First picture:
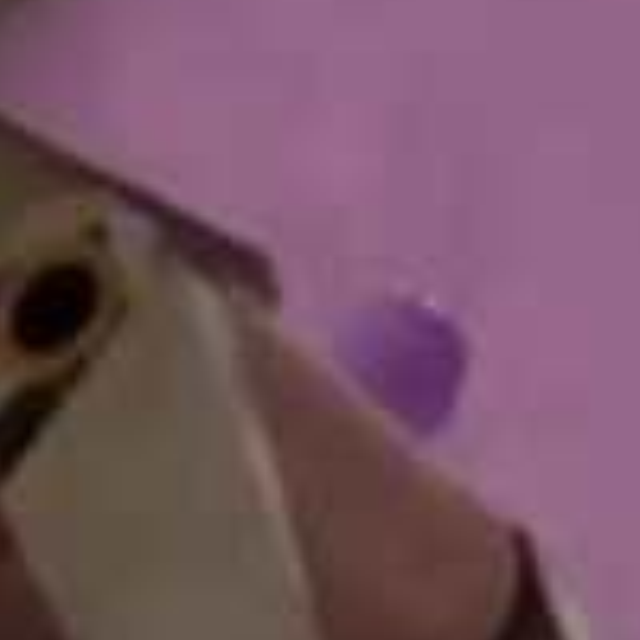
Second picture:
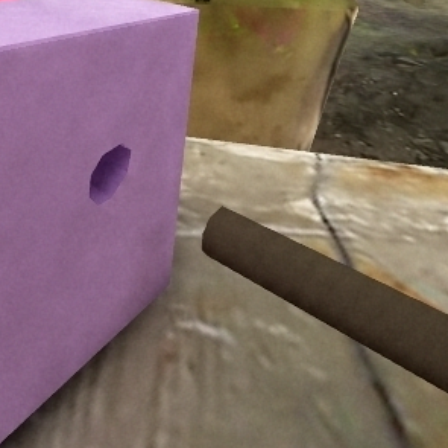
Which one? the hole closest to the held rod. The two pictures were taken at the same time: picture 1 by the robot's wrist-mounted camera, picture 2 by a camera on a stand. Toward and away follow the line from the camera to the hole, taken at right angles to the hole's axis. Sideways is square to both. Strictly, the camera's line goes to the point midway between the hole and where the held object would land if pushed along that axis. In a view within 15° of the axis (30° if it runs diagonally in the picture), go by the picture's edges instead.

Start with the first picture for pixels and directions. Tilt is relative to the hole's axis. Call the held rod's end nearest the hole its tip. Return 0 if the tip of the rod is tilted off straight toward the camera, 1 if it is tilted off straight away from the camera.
1
